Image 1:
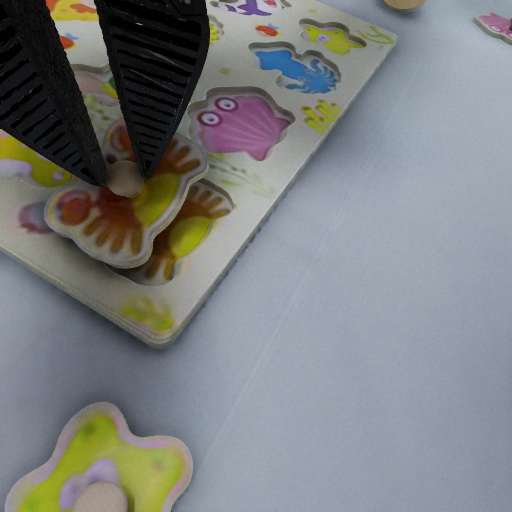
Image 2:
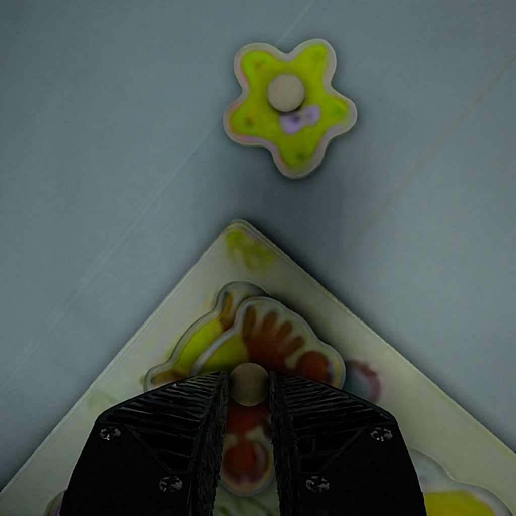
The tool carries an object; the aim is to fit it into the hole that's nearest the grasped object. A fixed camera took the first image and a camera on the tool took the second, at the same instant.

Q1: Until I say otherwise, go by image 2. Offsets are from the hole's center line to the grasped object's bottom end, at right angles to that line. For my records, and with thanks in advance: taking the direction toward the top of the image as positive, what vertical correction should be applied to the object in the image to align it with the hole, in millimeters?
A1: +4.7 mm

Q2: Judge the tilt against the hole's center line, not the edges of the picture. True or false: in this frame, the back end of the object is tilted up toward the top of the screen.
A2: True

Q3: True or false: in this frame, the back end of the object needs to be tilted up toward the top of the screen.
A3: False

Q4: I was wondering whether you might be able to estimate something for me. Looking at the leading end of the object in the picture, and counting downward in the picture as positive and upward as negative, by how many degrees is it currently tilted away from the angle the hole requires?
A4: +13°

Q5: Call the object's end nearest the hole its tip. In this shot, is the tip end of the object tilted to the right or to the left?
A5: It's tilted to the left.

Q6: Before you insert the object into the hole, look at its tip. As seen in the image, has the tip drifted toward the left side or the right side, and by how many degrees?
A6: The left side, 10 degrees

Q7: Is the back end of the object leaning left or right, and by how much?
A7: Right, 10°

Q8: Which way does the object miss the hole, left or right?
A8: right

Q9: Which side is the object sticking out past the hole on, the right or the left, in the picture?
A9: right

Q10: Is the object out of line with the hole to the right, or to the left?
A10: right

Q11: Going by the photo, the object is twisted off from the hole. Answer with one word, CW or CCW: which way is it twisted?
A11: CCW
